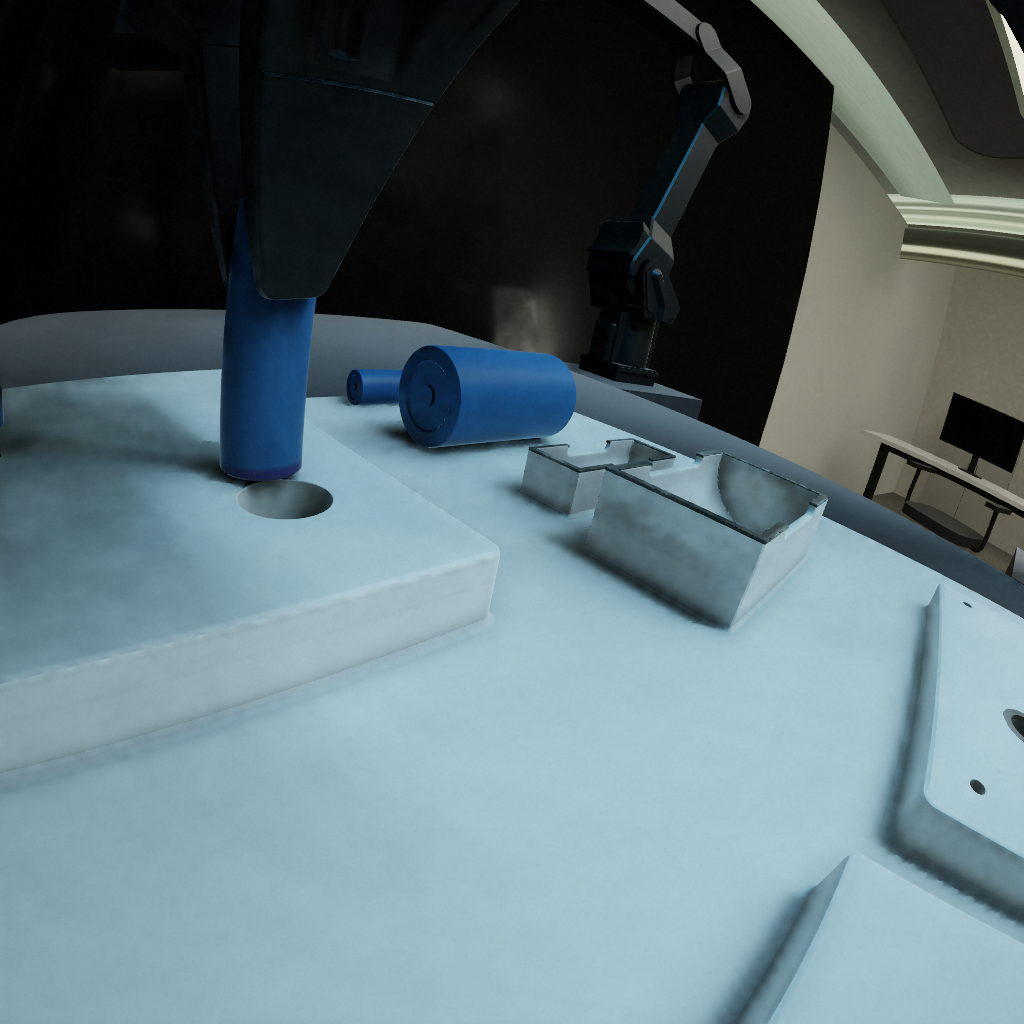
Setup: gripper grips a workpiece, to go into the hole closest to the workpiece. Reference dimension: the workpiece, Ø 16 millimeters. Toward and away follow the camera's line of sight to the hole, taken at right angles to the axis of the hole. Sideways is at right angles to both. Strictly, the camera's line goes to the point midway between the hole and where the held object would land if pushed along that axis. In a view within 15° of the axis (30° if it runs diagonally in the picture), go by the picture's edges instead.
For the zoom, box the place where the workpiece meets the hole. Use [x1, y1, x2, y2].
[160, 250, 450, 540]
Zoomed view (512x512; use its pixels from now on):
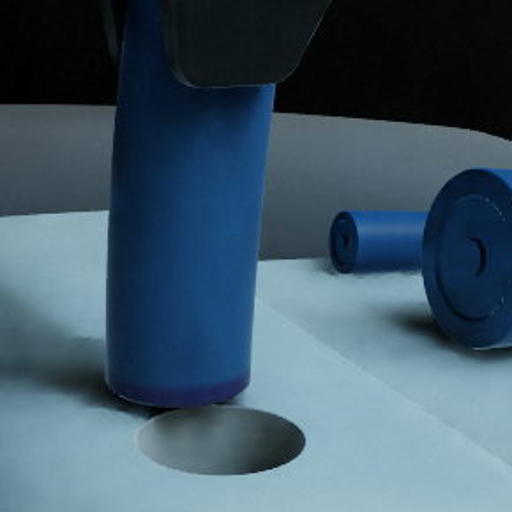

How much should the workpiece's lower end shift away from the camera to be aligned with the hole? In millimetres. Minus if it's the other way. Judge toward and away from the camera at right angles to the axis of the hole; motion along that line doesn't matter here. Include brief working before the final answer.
Leading end at (177, 382), hole at (220, 436)
Gap along the axis ≈ 1.2 mm
Pushed straight in, it lands at (177, 392)
Its miss has a component of 43.4 px farther from the camera
Scale that way ≈ 3.7 px/mm
Offset = 43.4 / 3.7 = 11.7 mm
Final answer: -11.7

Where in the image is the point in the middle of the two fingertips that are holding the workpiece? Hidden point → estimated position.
(210, 81)

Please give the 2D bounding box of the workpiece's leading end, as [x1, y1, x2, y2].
[105, 358, 249, 409]

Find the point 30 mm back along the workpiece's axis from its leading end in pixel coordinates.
(195, 99)

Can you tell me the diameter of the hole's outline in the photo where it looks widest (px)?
167 px

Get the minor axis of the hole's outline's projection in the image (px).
68 px

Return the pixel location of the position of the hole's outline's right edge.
(304, 437)

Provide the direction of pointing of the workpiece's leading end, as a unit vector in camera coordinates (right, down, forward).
[-0.18, 0.91, 0.37]

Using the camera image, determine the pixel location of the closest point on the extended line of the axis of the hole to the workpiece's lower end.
(221, 425)

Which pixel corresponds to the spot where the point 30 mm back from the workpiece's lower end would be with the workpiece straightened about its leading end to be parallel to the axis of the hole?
(195, 99)
